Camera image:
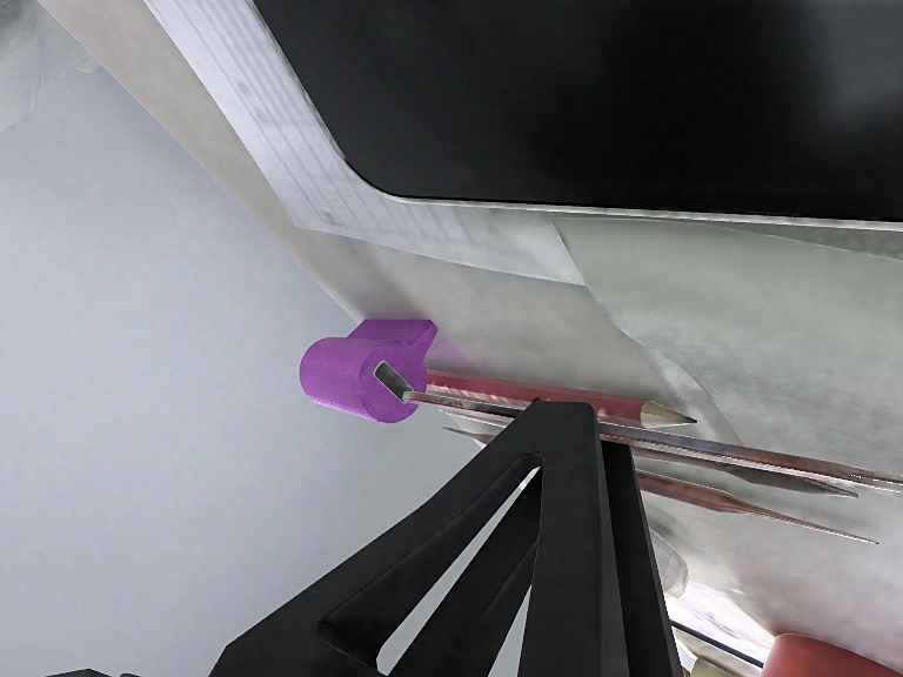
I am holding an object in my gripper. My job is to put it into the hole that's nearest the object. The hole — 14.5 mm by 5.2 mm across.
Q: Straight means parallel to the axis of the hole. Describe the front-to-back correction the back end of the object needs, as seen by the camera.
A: Leaning toward the camera

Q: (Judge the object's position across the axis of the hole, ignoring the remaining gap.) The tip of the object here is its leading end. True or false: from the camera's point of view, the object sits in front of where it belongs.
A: False

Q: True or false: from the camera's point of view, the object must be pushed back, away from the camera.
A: False

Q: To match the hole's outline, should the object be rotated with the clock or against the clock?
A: with

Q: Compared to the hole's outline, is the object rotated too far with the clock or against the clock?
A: against

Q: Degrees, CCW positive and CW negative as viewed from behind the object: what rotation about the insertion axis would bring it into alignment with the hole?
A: -22°

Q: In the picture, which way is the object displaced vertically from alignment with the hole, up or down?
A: Down

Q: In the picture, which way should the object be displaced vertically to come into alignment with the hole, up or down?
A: Up

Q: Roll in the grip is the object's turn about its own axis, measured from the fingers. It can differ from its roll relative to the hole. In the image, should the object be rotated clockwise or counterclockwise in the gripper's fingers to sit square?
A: clockwise
